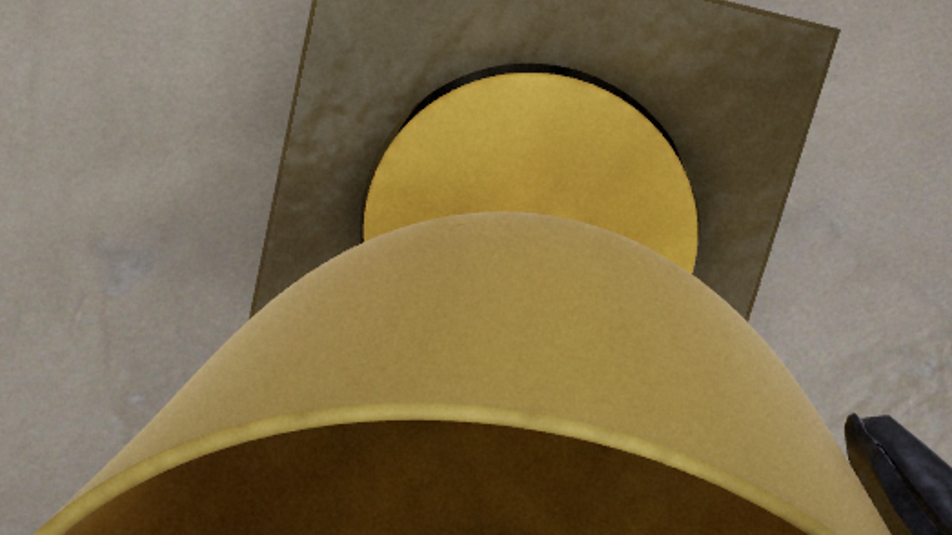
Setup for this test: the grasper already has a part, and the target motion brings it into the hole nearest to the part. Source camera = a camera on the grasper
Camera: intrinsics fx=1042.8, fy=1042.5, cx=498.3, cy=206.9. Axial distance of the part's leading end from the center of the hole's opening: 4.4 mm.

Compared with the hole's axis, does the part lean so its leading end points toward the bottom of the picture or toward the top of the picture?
Up
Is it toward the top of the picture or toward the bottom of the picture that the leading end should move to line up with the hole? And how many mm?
Down, 0.4 mm
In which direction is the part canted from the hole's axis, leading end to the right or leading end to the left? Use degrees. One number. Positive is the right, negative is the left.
-1
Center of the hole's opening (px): (528, 234)
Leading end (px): (529, 237)
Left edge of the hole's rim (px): (360, 231)
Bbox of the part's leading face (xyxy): [364, 72, 694, 387]
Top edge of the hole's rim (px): (529, 63)
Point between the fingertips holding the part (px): (485, 492)
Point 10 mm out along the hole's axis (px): (526, 244)
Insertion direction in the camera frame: [0.07, -0.21, 0.97]
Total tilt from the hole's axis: 4°
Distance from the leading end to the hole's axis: 0.7 mm
